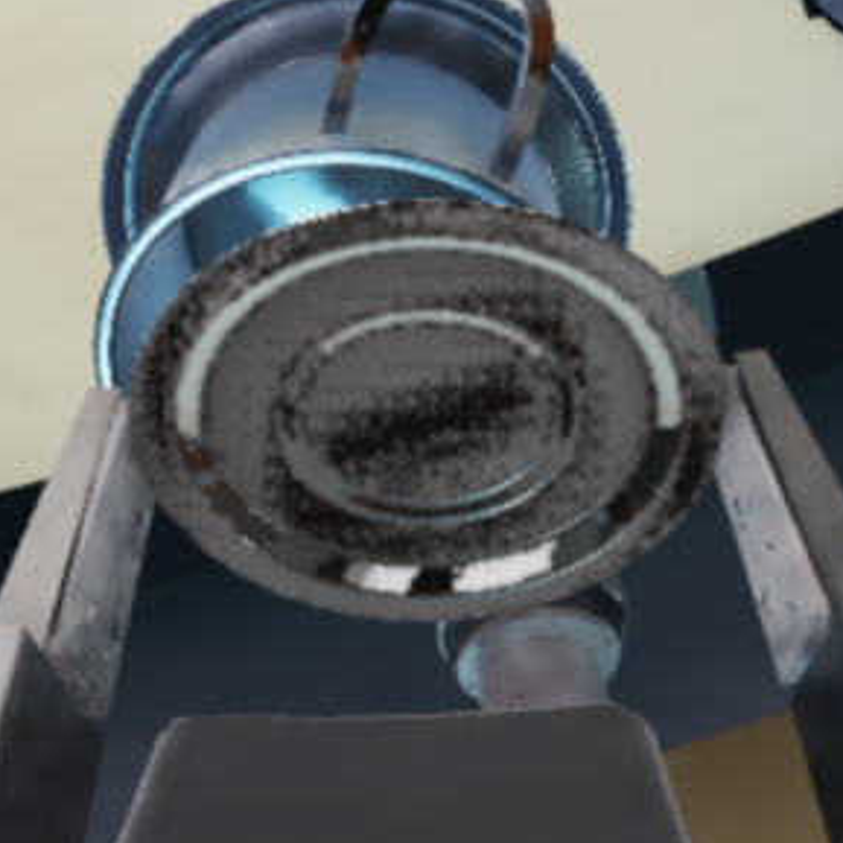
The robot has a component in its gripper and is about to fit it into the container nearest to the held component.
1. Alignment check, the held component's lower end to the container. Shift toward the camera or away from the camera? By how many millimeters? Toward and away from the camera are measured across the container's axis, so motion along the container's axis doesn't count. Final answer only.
Away, 0.6 mm
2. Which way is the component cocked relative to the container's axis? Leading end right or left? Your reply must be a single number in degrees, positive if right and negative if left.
0
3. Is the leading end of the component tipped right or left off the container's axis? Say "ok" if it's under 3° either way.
ok
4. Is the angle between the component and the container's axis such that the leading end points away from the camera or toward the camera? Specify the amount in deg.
Toward, 6°
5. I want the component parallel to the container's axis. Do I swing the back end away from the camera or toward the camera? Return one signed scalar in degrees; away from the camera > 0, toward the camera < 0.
-6
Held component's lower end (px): (428, 416)
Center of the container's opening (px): (350, 391)
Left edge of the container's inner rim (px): (113, 378)
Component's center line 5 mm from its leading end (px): (429, 444)
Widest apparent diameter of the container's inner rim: 480 px
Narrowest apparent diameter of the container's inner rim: 385 px
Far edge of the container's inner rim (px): (353, 557)
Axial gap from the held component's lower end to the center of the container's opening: 5.8 mm
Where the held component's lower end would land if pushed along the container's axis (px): (427, 389)
